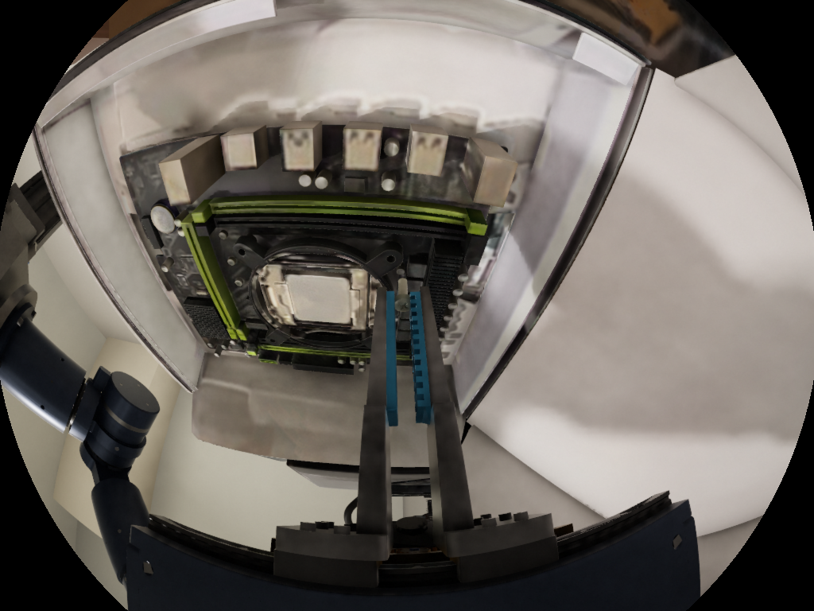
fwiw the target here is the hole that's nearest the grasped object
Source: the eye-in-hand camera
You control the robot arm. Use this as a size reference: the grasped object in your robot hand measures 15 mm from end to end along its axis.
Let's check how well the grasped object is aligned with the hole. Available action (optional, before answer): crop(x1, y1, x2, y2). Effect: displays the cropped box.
crop(350, 210, 450, 310)
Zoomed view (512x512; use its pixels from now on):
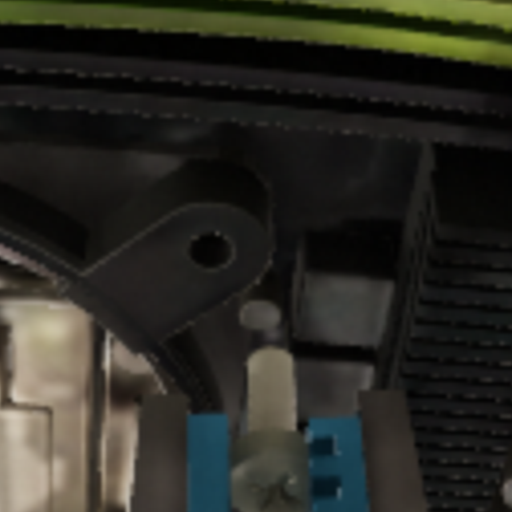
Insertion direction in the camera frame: [-0.02, -0.74, 0.67]
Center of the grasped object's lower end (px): (270, 361)
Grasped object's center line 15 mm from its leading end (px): (274, 490)
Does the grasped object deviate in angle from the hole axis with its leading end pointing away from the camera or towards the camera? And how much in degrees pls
0°
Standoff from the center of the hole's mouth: 0.018 m
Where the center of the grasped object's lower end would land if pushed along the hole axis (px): (267, 233)
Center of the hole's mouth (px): (210, 251)
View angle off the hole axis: 38°
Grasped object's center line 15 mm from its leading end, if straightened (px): (273, 491)
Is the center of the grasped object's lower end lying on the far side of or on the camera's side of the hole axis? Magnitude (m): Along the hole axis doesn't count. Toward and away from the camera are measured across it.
Camera's side, 0.002 m
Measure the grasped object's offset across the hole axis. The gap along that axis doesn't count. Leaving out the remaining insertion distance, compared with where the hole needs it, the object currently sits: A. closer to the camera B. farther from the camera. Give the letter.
A
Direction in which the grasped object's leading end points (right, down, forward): [-0.03, -0.74, 0.68]
